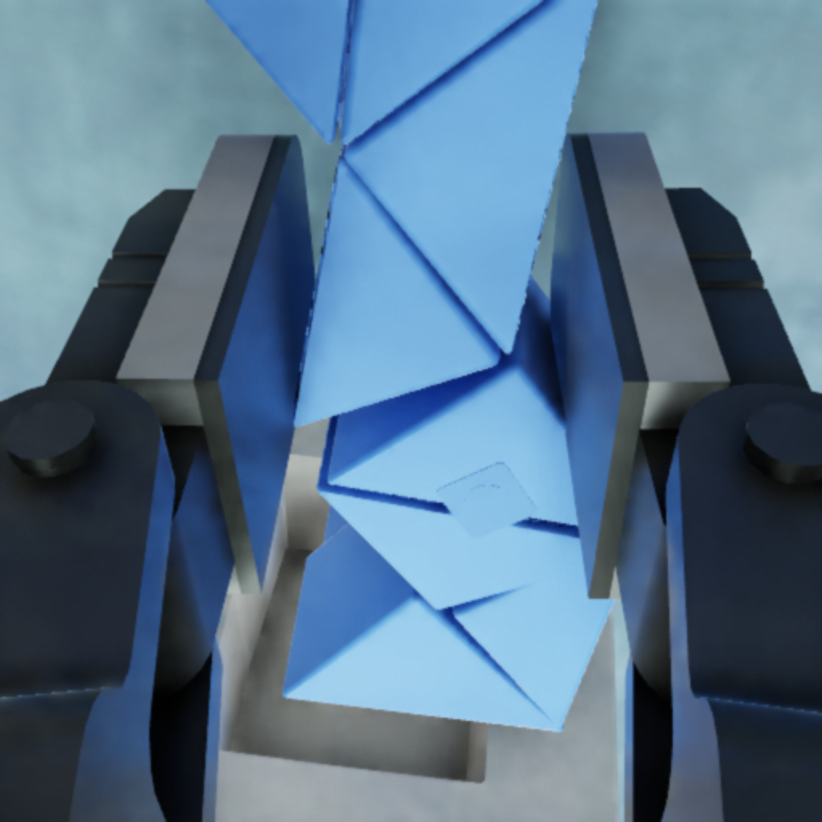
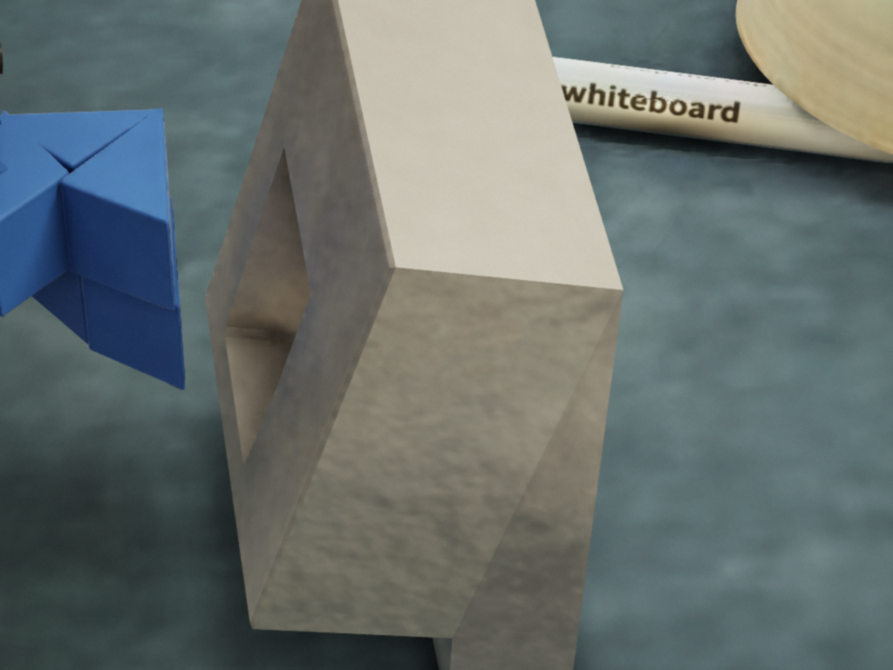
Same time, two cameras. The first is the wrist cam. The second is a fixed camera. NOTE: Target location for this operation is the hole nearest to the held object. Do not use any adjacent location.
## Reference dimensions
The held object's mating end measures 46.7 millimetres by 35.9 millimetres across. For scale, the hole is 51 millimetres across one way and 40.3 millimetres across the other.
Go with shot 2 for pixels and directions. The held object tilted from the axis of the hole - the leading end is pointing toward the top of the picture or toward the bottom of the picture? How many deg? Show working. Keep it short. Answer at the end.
Leading end at (177, 249)
20 mm back along its center line: (73, 257)
If it were straight, that would be at (75, 239)
The difference has a component of 18.2 px toward the bottom of the picture
At about 5.19 px/mm, that's 18.2 / 5.19 = 3.5 mm
Its tail end leans asin(3.5 / 20) = 10° that way, so its leading end points toward the top of the picture
Final answer: 10 degrees up

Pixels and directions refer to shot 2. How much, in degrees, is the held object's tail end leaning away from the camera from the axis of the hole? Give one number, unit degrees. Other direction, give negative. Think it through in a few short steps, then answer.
If it were straight, the held object would be seen about 78° from end-on
It's seen about 89° from end-on
Its tail end leans 89 - 78 = 11° further from the camera, so its leading end points nearer to the camera
Final answer: 11

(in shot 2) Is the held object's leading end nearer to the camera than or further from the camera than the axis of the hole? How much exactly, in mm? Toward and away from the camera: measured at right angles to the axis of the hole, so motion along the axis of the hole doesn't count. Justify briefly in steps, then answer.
Shot 2: leading end at (177, 249), hole at (264, 311)
Shot 1: leading end at (435, 579), hole at (364, 600)
Let g be the gap along the axis, d the offset away from shot 2's camera, and s the offset downward in shot 2
s ≈ -10.4 mm
In shot 2 it looks 17.9 mm out along the axis: 0.97 g + 0.25 d = 17.9
In shot 1 it looks 9.7 mm across the axis (right is positive): 0.78 d - 0.63 s = 9.7
Solving: g = 17.4 mm, d = 4.0 mm
Final answer: 4.0 mm further

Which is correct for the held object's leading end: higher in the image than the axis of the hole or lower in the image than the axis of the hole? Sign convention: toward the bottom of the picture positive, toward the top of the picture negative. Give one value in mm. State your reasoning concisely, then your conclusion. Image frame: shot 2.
Leading end at (177, 249), hole at (264, 311)
Gap along the axis ≈ 17.5 mm
Pushed straight in, it lands at (264, 258)
Its miss has a component of 53.0 px toward the top of the picture
Scale that way ≈ 5.1 px/mm
Offset = 53.0 / 5.1 = 10.4 mm
Final answer: -10.4

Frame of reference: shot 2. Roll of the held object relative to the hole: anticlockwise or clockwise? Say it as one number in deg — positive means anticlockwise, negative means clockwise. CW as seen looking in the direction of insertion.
2
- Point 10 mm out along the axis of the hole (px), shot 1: (365, 567)
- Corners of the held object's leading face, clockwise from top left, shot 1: (335, 459), (542, 482), (567, 738), (294, 709)
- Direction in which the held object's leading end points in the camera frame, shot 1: [-0.11, 0.80, 0.59]
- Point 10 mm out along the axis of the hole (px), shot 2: (214, 306)
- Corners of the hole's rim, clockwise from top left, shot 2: (284, 146), (310, 293), (244, 474), (223, 327)
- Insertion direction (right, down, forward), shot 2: [0.94, 0.09, 0.33]
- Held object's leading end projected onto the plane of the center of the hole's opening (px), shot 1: (426, 636)
